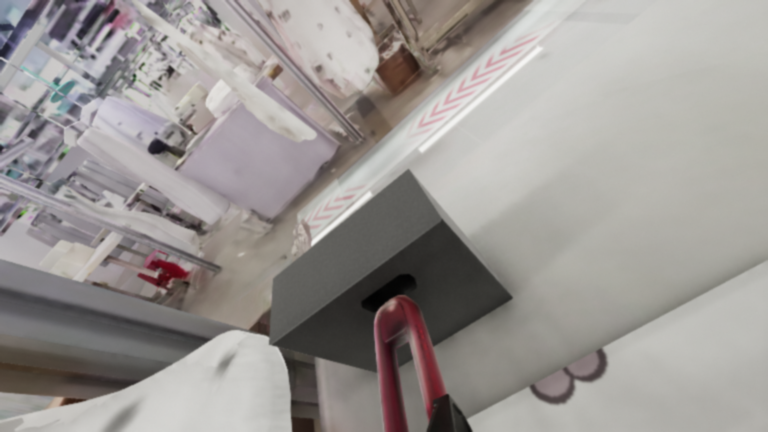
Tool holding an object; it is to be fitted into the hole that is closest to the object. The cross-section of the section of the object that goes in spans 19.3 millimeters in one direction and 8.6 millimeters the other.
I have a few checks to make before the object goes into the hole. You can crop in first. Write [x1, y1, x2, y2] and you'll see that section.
[250, 162, 520, 432]
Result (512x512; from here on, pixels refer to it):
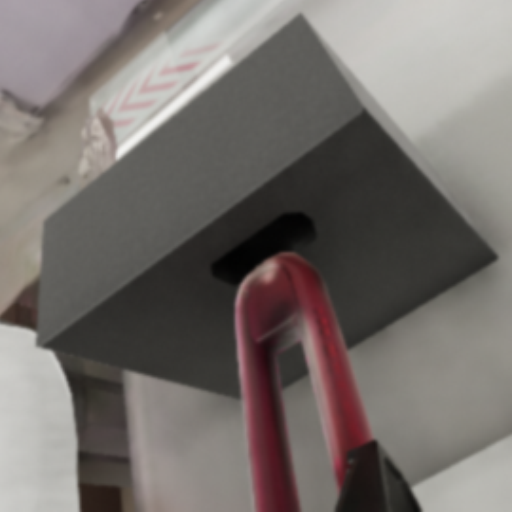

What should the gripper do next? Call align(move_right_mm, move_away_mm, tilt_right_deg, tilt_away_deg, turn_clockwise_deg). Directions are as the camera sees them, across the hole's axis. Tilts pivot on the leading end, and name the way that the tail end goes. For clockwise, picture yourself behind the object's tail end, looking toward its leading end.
align(-0.4, 0.2, 6, 6, 1)

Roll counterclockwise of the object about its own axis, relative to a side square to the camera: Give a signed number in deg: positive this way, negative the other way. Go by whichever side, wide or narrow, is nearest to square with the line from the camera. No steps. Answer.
32

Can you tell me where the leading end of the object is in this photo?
(272, 264)

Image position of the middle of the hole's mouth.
(265, 250)

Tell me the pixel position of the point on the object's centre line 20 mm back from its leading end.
(290, 359)

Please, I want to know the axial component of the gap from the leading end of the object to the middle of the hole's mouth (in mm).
3.8

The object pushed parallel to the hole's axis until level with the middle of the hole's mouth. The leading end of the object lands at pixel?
(267, 249)

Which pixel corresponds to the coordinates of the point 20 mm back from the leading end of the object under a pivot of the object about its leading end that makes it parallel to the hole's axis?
(304, 360)

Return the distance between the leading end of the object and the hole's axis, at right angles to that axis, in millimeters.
0.5
